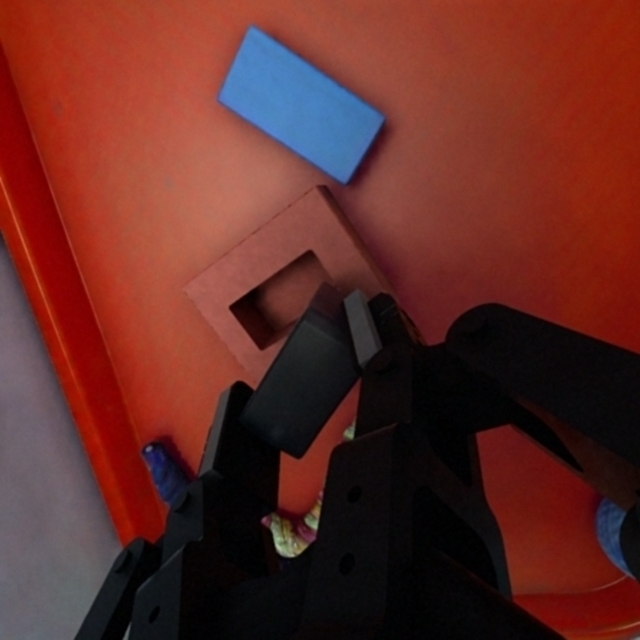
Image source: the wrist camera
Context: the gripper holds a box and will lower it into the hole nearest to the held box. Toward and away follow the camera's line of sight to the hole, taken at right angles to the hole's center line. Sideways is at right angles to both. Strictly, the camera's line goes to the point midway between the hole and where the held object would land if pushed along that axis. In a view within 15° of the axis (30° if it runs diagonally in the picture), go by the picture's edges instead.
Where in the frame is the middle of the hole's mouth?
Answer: (285, 302)

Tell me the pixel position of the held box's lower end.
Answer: (320, 341)

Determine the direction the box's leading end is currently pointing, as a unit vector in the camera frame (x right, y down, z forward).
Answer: [0.13, -0.27, 0.95]

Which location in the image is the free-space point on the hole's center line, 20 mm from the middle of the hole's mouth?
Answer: (273, 316)

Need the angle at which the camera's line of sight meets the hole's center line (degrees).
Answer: 20 degrees

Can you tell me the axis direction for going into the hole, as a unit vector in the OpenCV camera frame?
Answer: [0.14, -0.30, 0.94]

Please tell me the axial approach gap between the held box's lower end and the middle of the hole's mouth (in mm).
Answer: 14.9 mm

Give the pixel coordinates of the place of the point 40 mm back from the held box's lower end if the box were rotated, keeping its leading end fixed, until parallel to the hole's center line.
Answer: (301, 390)

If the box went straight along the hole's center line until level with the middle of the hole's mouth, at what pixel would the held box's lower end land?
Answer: (325, 328)

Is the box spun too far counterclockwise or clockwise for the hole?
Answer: Counterclockwise

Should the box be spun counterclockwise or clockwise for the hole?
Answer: Clockwise

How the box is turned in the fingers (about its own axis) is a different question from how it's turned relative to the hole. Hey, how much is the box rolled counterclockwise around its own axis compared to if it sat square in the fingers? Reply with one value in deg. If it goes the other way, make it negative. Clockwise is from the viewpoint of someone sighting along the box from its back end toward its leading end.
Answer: 20

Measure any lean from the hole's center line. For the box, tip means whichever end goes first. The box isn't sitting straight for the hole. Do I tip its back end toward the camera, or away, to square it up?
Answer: Away

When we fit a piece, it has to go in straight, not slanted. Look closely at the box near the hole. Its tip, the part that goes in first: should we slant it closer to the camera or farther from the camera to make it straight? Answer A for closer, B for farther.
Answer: A
